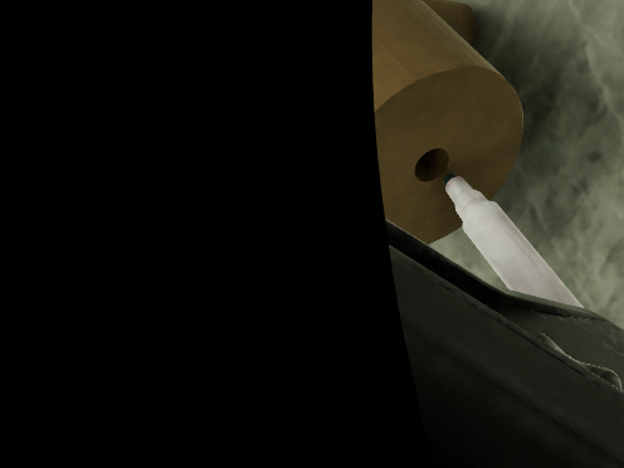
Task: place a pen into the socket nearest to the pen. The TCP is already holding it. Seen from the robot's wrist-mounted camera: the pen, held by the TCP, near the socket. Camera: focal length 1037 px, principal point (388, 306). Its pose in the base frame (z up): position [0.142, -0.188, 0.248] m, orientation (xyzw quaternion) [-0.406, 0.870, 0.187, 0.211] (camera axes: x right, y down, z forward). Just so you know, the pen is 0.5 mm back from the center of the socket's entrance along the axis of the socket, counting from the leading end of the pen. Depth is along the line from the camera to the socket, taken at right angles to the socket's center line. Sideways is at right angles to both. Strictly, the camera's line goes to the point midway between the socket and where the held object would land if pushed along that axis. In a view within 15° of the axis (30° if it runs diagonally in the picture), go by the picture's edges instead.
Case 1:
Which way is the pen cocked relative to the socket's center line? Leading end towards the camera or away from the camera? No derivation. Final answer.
Away
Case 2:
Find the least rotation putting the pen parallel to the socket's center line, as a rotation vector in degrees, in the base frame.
[1, -3, 1]
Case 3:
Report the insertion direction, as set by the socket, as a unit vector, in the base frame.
[0.91, 0.21, -0.36]
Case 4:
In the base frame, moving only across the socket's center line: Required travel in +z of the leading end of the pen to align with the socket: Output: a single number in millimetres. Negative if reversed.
+5
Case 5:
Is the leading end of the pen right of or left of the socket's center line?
Right
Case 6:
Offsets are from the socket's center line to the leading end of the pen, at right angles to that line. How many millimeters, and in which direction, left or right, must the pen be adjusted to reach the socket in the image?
1 mm, left
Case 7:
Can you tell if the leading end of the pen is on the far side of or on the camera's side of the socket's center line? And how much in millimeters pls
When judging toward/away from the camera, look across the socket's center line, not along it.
Far side, 6 mm
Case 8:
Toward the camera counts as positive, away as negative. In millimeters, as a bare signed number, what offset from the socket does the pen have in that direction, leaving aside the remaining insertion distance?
-6
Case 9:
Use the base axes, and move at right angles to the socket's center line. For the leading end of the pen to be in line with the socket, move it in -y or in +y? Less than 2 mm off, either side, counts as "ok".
ok
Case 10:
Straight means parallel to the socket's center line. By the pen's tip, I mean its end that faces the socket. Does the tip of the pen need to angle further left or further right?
Further left
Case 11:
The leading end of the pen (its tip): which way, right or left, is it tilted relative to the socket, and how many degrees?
Right, 2°
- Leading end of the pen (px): (447, 176)
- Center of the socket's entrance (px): (431, 165)
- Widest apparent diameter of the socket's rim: 40 px
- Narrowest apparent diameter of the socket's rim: 26 px
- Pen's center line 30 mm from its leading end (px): (514, 259)
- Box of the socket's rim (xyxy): [414, 148, 448, 181]
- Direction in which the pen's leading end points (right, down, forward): [-0.43, -0.65, 0.62]
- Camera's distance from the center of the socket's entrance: 23.2 cm
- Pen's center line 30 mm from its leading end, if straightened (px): (520, 257)
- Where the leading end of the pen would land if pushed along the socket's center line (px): (446, 174)
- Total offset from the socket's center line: 6 mm
